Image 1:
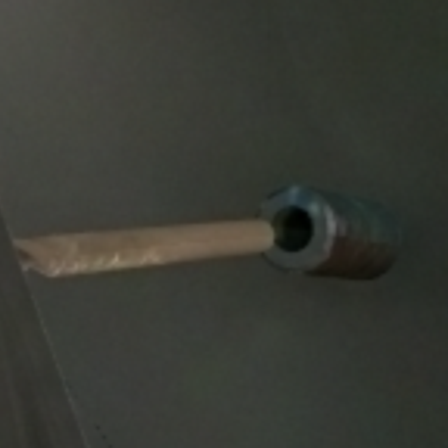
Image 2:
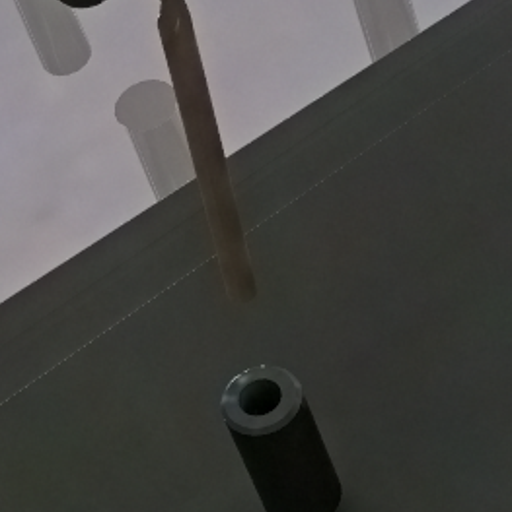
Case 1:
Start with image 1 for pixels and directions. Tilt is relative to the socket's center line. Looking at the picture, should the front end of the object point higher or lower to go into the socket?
lower

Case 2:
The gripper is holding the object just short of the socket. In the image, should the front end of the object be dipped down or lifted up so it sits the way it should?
down

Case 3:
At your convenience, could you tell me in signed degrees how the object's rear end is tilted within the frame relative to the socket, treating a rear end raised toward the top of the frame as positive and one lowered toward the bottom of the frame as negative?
-5°

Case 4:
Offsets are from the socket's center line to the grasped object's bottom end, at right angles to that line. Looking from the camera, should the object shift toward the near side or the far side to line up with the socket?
Far side

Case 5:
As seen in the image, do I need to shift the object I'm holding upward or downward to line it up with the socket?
upward

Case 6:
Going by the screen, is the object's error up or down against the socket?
The error is down on the screen.

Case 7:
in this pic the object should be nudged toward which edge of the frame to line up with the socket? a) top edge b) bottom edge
a
